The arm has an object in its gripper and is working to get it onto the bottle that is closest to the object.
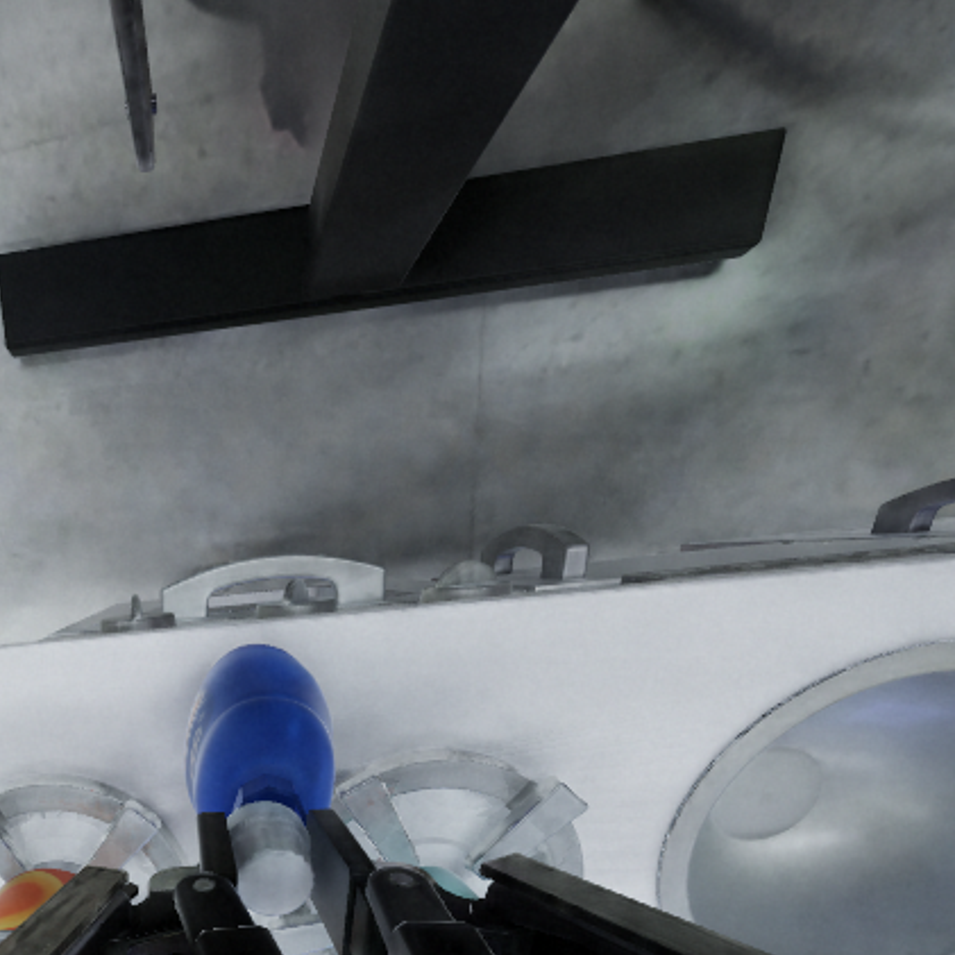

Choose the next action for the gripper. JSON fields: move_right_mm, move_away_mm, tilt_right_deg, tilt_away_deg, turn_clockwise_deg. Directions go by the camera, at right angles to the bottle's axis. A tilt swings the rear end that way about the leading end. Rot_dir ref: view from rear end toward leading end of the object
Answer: {"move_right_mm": 3.6, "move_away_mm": -4.8, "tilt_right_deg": -4, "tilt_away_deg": -3, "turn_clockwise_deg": 0}

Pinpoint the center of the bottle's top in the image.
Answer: [270, 819]

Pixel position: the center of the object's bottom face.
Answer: [260, 842]

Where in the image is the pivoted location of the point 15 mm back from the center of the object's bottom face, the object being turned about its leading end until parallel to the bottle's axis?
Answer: [264, 865]
